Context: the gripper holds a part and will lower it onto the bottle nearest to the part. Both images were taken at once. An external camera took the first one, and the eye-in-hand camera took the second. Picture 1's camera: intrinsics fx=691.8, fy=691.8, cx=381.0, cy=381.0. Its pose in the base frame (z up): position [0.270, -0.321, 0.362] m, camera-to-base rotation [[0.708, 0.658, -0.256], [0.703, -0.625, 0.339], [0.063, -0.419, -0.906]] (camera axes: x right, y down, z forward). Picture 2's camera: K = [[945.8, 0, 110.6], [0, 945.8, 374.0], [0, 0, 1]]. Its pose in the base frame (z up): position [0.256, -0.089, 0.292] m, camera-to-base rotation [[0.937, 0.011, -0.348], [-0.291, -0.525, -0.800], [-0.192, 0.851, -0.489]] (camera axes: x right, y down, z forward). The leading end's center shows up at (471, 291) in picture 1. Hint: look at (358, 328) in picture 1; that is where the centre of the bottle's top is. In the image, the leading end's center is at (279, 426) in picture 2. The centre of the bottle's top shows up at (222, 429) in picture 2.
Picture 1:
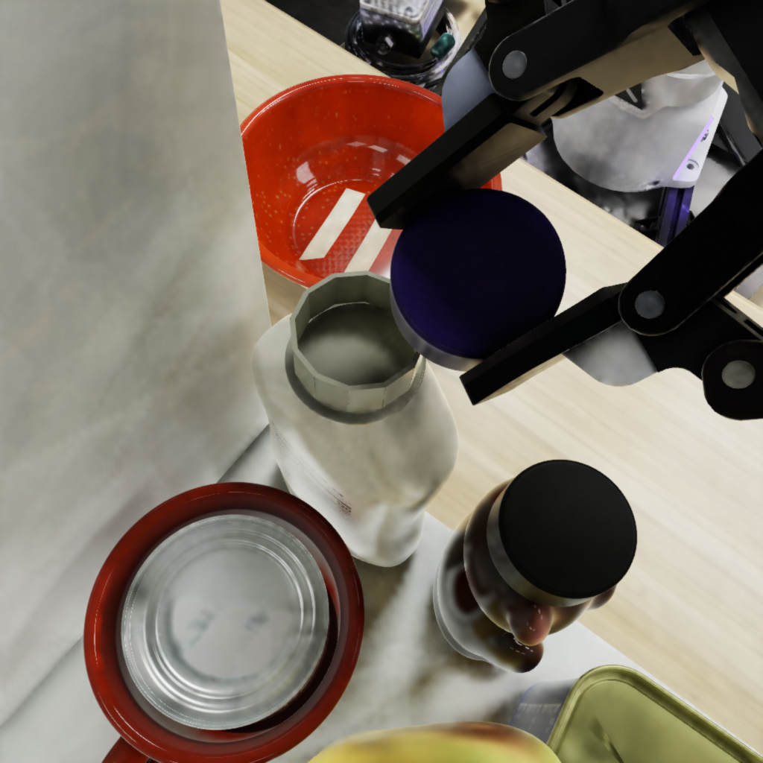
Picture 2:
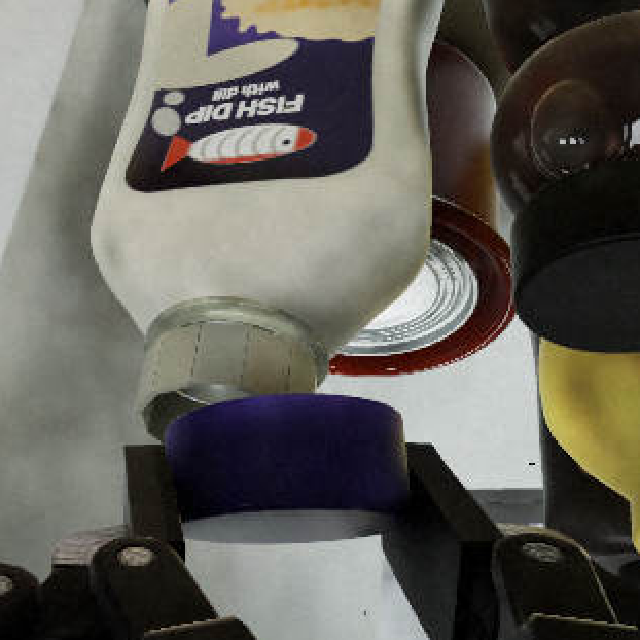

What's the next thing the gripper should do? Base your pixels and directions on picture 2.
Swing the part's back end 11° left and 13° toward the camera, pivoting on its leading end. Shift the part 10.4 mm left and 26.7 mm away from the camera. Then slide it straight on.
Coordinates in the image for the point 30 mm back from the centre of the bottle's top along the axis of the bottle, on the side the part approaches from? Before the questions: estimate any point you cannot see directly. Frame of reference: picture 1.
(363, 262)
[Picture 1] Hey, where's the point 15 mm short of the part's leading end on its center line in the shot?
(477, 273)
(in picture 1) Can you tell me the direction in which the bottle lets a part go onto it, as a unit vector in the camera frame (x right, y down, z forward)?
[-0.06, 0.42, 0.91]
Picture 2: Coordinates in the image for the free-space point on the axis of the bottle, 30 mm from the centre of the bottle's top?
(200, 569)
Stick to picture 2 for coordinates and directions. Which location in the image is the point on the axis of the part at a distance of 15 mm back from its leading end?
(285, 513)
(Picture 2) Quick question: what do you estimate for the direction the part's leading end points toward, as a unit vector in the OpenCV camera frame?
[-0.01, -0.95, 0.30]
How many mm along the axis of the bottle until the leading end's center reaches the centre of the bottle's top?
11.5 mm
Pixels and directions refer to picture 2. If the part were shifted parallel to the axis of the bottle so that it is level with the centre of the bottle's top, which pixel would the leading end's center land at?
(286, 369)
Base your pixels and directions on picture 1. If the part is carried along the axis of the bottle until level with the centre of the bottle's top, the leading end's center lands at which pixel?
(463, 314)
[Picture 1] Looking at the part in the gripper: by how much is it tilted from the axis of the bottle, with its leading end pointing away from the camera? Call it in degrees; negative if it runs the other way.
17
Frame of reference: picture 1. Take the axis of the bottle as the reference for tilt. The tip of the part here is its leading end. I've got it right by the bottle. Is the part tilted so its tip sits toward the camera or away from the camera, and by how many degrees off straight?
Tip away from the camera, 17°
